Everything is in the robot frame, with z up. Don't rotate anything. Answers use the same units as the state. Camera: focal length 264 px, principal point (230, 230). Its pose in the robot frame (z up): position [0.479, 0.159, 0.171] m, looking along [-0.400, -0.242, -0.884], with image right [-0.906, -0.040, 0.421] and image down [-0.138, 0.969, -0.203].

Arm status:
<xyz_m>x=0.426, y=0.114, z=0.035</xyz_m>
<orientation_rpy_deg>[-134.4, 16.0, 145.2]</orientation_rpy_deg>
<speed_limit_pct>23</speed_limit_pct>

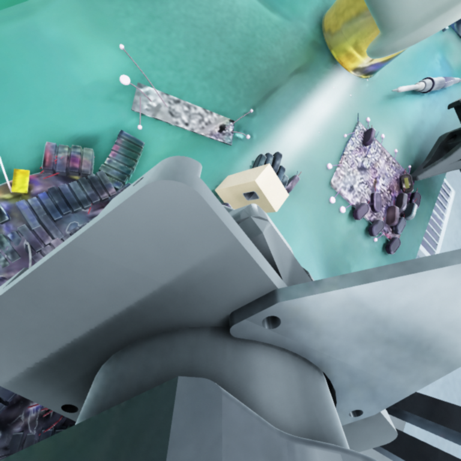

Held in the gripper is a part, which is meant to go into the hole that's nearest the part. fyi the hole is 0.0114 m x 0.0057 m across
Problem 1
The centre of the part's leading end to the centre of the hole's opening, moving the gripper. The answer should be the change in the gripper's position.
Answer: x=-0.016, y=-0.010, z=-0.002
